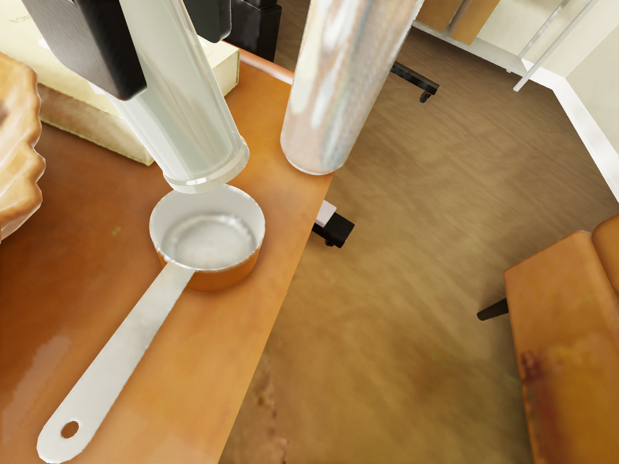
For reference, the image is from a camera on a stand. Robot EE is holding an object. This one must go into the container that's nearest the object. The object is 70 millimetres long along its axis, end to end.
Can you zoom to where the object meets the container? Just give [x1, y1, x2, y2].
[30, 30, 400, 400]
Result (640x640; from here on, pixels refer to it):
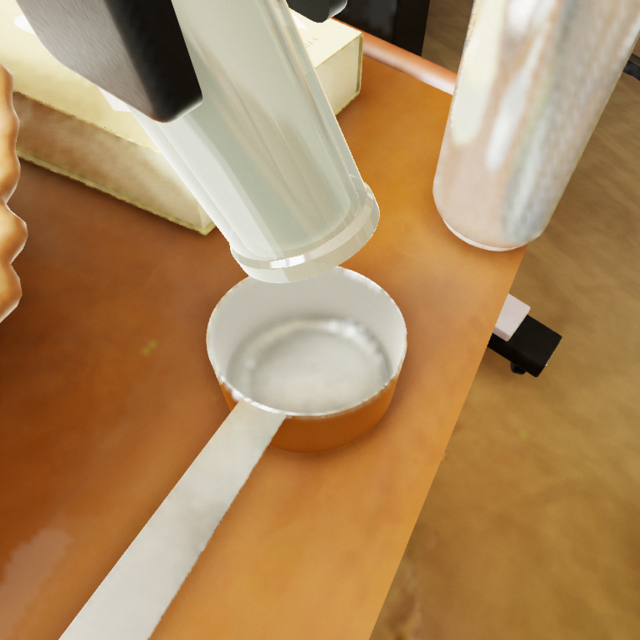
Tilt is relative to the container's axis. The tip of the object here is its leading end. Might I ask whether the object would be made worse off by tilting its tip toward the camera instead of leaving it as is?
Yes
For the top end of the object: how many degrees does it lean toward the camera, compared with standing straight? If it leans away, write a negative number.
-9°
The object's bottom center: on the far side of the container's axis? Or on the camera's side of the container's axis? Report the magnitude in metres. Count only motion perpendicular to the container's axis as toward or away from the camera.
0.0001 m to the far side
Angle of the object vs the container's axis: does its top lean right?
No
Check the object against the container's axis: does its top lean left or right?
Left
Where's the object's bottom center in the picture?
[310, 232]
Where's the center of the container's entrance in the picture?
[312, 331]
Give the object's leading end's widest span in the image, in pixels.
149
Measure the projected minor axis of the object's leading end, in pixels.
79
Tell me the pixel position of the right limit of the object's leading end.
[379, 210]
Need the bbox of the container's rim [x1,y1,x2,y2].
[209, 264, 404, 412]
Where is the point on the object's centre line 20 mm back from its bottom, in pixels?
[263, 150]
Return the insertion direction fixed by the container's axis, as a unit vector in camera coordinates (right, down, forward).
[-0.27, 0.56, 0.79]
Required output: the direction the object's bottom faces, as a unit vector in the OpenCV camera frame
[0.18, 0.62, 0.77]
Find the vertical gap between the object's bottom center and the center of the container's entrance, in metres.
0.0380
